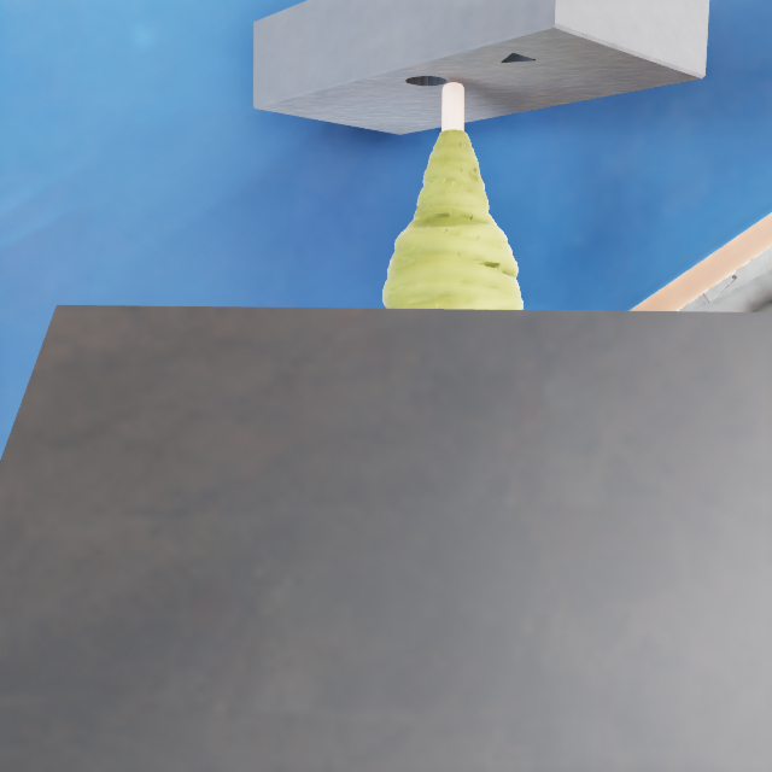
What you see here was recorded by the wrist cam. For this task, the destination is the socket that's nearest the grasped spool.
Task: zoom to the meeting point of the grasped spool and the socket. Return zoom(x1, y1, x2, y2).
zoom(350, 20, 560, 230)
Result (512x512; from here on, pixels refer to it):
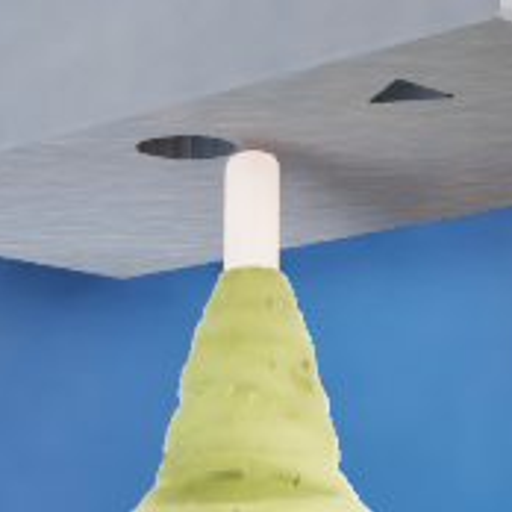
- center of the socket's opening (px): (186, 147)
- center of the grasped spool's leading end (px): (252, 159)
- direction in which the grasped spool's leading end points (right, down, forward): [0.02, -1.00, 0.07]
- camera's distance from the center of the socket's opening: 18.6 cm
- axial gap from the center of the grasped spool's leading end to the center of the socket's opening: 1.3 mm
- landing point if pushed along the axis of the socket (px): (252, 142)

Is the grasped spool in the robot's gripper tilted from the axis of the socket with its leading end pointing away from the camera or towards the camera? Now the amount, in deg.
away, 10°

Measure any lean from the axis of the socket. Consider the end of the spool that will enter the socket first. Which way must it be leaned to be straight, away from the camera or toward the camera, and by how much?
Toward the camera, 10°
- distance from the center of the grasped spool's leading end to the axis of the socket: 5.7 mm
